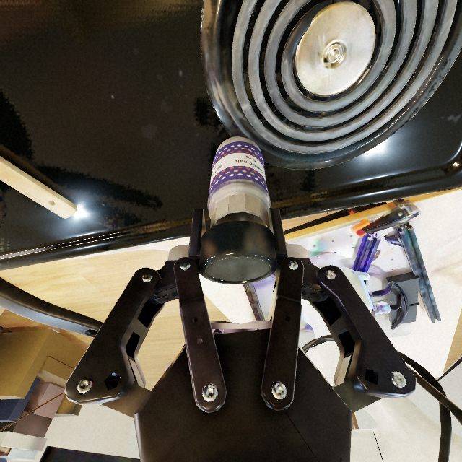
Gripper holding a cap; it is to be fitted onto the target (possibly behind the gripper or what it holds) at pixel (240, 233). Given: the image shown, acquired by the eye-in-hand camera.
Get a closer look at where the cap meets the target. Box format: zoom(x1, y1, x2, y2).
zoom(180, 170, 300, 290)
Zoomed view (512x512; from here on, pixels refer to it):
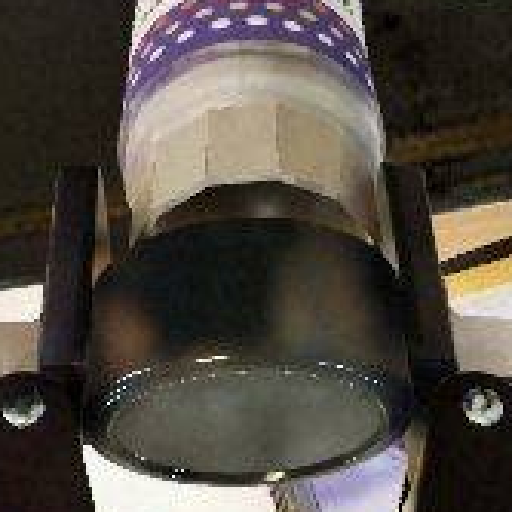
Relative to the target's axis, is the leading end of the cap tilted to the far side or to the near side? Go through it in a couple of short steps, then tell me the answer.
Leading end at (246, 298)
20 mm back along its center line: (249, 426)
If it were straight, that would be at (248, 407)
The difference has a component of 23.3 px to the far side
At about 4.69 px/mm, that's 23.3 / 4.69 = 5.0 mm
Its back end leans asin(5.0 / 20) = 14° that way, so its leading end points to the near side
Answer: near side
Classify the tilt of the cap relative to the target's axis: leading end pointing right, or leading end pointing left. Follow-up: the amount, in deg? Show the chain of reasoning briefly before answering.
Leading end at (246, 298)
20 mm back along its center line: (249, 426)
If it were straight, that would be at (248, 407)
The difference has a component of 1.0 px right
At about 7.52 px/mm, that's 1.0 / 7.52 = 0.1 mm
Its back end leans asin(0.1 / 20) = 0° that way
Answer: 0°
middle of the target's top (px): (256, 272)
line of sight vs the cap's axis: 60°
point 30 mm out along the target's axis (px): (259, 430)
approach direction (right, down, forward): [0.01, -0.68, 0.73]
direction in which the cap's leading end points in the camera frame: [0.00, -0.84, 0.54]
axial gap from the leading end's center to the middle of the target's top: 7.9 mm
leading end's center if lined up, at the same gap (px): (257, 309)
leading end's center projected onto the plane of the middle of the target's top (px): (246, 261)
